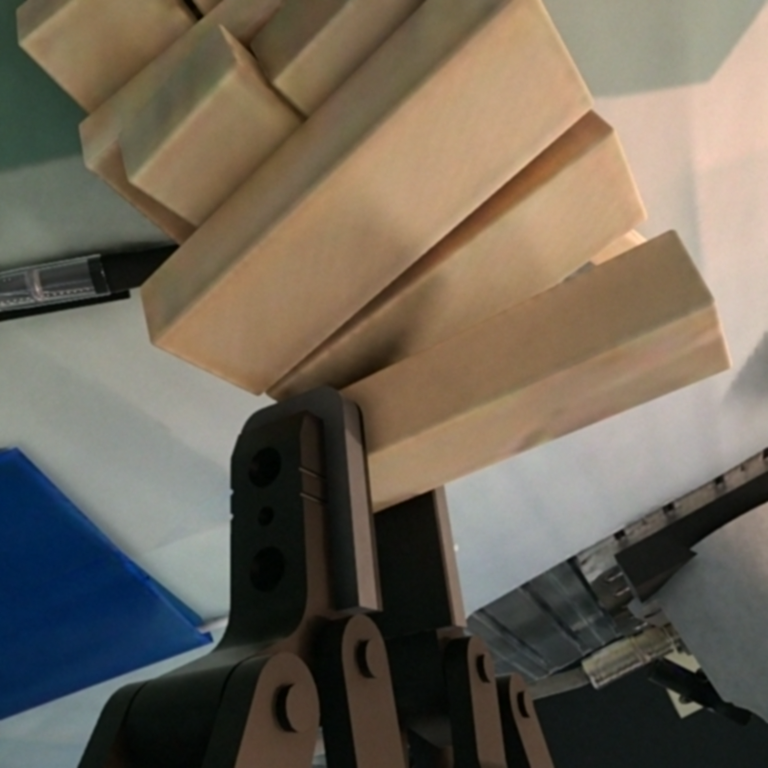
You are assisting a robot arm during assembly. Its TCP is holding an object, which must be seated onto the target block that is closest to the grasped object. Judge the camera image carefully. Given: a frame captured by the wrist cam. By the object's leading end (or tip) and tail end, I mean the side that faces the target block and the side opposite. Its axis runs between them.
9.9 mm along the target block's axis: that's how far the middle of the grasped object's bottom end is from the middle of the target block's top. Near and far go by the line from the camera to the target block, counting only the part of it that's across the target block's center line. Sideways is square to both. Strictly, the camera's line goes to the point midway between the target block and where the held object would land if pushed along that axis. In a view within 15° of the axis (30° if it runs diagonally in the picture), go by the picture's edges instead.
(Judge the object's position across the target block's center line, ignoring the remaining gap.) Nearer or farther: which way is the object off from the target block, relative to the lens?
Farther

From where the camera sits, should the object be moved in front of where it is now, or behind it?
in front

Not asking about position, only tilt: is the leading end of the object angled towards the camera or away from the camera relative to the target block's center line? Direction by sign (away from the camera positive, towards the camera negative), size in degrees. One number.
-4

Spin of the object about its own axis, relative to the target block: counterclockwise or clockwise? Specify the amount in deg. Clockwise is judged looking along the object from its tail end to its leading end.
0°

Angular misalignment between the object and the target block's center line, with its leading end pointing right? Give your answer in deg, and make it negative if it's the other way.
+12

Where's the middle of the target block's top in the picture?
(459, 306)

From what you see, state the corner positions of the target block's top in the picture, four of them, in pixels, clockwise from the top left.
(261, 396), (618, 125), (652, 219), (338, 444)

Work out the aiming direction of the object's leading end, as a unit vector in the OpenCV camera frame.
[-0.19, -0.84, 0.51]

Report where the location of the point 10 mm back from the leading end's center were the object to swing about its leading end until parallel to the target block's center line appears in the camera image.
(506, 401)

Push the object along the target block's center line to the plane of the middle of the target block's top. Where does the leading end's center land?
(459, 325)

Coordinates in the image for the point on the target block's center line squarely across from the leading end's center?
(482, 342)
